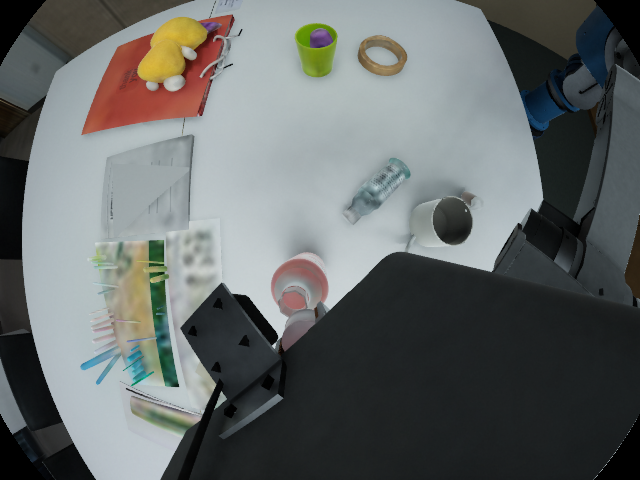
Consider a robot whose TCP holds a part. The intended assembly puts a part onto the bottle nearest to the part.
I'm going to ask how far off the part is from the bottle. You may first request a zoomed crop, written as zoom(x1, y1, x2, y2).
zoom(280, 280, 380, 380)
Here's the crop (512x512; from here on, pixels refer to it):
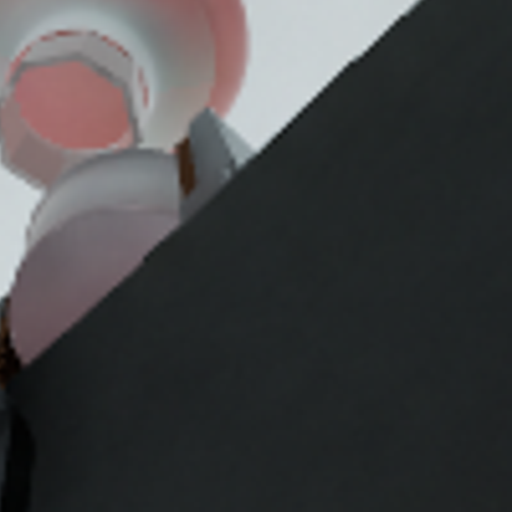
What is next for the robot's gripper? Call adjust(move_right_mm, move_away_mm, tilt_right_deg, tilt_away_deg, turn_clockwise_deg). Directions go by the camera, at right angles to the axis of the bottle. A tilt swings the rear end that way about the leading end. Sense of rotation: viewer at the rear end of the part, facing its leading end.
adjust(-15.5, -7.2, 0, 1, 0)
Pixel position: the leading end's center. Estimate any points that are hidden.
[140, 260]
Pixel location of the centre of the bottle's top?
[64, 126]
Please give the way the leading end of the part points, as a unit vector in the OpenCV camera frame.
[0.00, 0.02, 1.00]
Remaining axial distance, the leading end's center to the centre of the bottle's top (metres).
Hard to tell from this far: roughly 0.0260 to 0.0480 m. A closer look would help.
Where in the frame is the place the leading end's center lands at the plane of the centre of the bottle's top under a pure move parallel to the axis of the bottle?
[149, 193]
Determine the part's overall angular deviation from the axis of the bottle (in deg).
1 degree
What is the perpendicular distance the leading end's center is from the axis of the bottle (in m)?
0.0171 m
